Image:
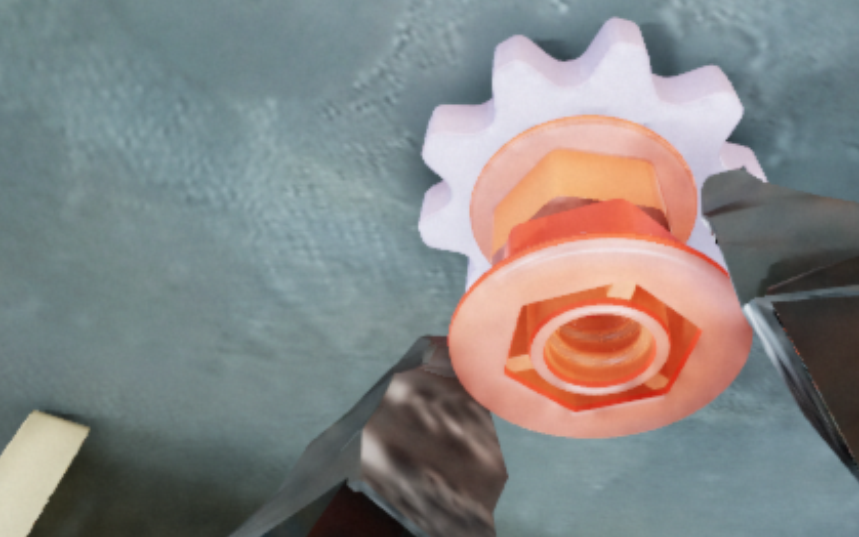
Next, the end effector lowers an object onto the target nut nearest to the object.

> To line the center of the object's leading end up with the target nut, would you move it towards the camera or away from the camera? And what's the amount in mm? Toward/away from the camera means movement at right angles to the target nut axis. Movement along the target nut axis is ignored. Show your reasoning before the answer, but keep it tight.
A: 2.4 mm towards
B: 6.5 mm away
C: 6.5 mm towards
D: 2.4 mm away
Leading end at (592, 280), target nut at (588, 270)
Gap along the axis ≈ 4.4 mm
Pushed straight on, it lands at (589, 257)
Its miss has a component of 12.7 px towards the camera
Scale that way ≈ 5.36 px/mm
Offset = 12.7 / 5.36 = 2.4 mm
Final answer: D
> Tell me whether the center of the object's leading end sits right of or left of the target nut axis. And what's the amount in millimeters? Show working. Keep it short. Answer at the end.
Leading end at (592, 280), target nut at (588, 270)
Gap along the axis ≈ 4.4 mm
Pushed straight on, it lands at (589, 257)
Its miss has a component of 2.4 px right
Scale that way ≈ 7.33 px/mm
Offset = 2.4 / 7.33 = 0.3 mm
Final answer: 0.3 mm right
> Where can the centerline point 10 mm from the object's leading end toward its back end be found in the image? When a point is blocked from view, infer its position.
(598, 338)
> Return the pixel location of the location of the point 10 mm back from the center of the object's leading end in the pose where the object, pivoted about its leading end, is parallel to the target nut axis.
(598, 338)
